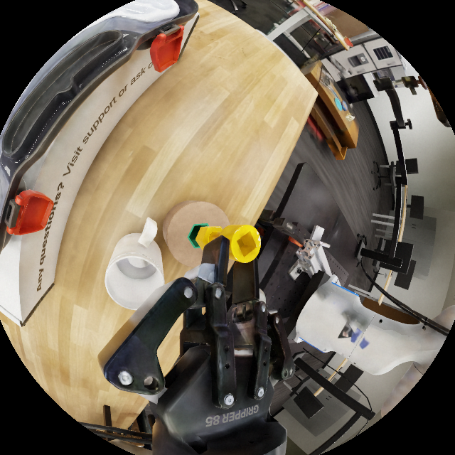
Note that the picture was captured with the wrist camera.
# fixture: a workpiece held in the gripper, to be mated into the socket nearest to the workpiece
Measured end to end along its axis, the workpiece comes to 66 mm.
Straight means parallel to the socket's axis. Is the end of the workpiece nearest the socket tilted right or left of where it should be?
left

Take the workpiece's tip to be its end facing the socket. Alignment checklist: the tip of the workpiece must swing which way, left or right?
right

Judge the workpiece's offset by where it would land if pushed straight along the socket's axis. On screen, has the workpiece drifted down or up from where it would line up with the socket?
Up

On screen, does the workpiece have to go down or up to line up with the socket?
Down

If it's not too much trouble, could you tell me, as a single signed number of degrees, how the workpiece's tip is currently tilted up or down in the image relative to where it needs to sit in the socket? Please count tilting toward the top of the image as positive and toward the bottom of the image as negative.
-8.0°
